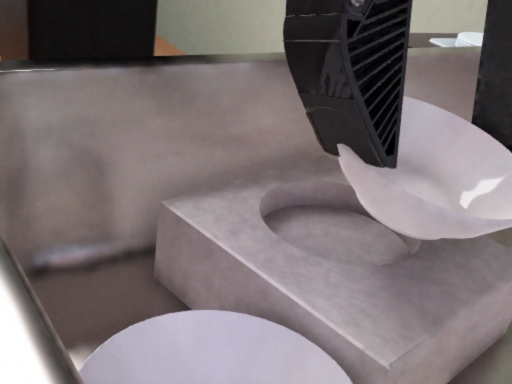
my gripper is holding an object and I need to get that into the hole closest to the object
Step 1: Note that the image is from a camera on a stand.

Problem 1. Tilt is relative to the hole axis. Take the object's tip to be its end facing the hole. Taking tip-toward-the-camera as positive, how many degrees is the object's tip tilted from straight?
-6 degrees
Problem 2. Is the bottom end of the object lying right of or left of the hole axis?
right
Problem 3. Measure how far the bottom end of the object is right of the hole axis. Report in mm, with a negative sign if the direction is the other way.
+19.9
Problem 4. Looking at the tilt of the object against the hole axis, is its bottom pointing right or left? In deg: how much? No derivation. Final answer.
11 degrees left
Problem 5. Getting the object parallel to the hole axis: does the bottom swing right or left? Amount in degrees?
11 degrees right
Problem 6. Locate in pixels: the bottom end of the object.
x=403, y=204
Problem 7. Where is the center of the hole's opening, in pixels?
x=339, y=218
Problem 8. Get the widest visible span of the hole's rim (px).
166
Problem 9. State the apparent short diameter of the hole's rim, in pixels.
77
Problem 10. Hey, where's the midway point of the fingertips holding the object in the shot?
x=423, y=180
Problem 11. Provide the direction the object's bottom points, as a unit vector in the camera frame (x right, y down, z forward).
[-0.29, 0.77, 0.57]
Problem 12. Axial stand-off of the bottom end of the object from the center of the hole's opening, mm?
9.0 mm
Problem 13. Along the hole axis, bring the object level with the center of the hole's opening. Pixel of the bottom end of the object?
x=397, y=226
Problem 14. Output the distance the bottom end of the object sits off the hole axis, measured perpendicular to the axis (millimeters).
20.5
